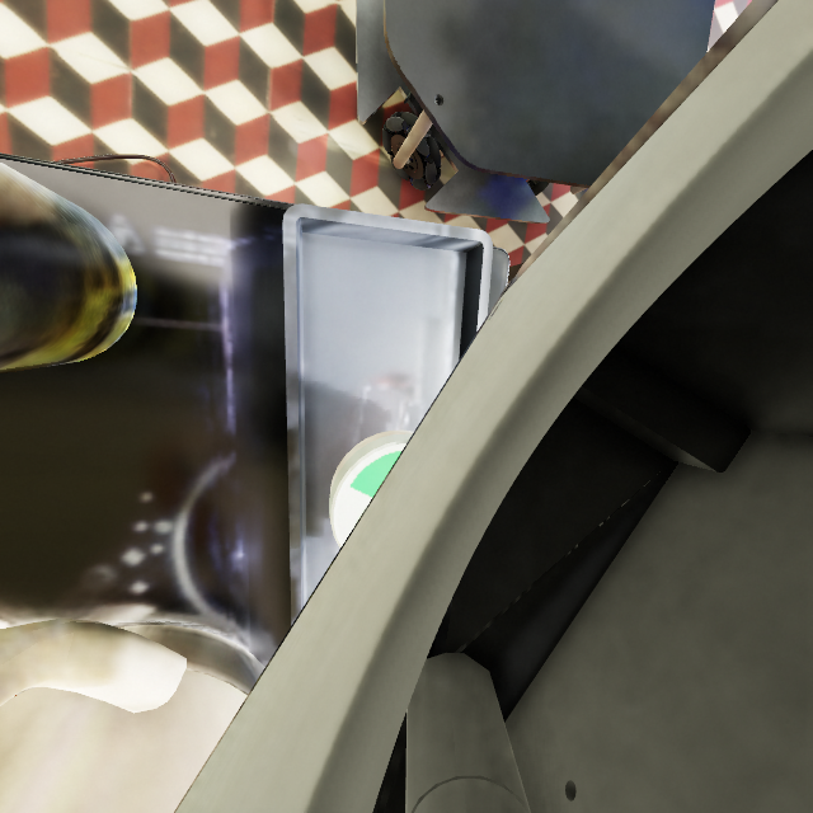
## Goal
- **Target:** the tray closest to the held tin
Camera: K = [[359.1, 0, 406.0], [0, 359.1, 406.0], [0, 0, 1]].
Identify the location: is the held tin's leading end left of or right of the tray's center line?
left
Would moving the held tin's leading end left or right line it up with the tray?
right
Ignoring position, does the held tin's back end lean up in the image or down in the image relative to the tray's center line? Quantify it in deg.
down, 1 deg
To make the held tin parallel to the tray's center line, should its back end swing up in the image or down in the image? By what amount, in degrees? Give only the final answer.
up, 1 deg
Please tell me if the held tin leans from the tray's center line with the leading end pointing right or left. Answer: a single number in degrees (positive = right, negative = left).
1
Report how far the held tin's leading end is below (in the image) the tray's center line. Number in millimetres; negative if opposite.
-3.8
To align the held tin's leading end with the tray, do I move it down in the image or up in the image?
down
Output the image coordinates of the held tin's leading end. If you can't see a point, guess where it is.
[394, 490]
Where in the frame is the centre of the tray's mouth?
[387, 483]
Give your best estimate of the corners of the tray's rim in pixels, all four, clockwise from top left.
[295, 216], [483, 241], [449, 660], [302, 697]
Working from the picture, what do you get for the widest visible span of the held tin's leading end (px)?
128 px
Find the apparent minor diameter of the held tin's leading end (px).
111 px
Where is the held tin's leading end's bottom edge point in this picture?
[394, 546]
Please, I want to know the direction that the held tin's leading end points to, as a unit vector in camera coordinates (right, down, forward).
[-0.28, -0.22, 0.94]
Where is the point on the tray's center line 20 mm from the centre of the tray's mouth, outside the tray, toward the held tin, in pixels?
[398, 500]
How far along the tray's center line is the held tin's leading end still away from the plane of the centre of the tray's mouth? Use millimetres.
17.3 mm
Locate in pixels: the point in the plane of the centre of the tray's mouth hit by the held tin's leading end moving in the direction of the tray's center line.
[385, 476]
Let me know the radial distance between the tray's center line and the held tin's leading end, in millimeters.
4.1 mm
